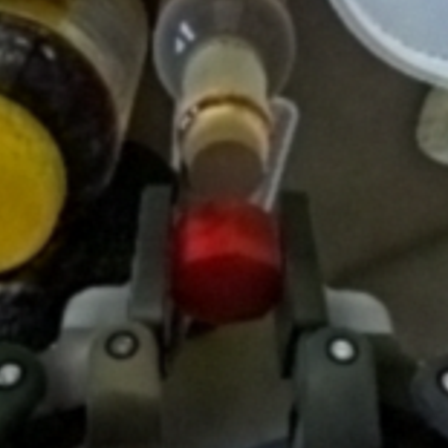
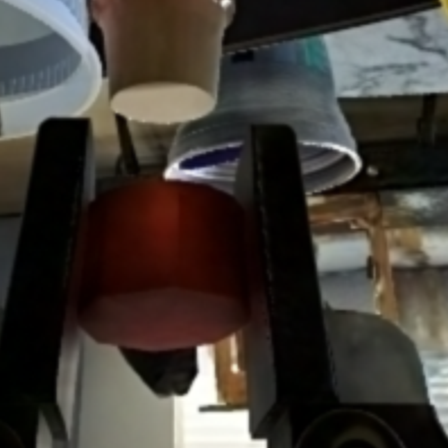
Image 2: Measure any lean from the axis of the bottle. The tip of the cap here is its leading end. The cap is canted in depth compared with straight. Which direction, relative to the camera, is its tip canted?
Away from the camera
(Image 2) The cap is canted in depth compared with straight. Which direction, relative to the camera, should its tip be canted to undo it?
Toward the camera
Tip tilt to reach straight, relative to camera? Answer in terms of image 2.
13° toward the camera.
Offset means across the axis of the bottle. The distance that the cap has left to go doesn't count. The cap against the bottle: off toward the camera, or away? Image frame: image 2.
toward the camera
